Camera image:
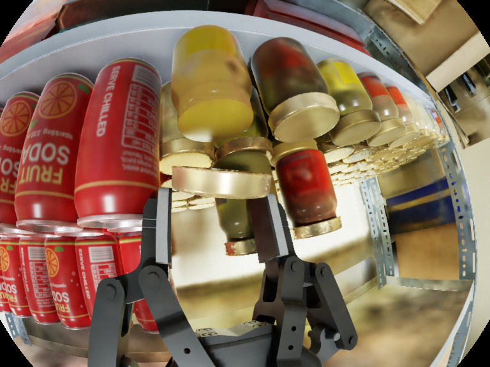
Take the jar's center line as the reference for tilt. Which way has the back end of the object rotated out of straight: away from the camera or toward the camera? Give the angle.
Away from the camera, 20°
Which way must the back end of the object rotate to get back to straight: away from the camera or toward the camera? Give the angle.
Toward the camera, 20°
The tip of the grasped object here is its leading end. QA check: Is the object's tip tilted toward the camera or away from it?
The tip is tilted 20° toward the camera.
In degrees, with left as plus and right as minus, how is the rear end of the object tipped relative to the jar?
+14°
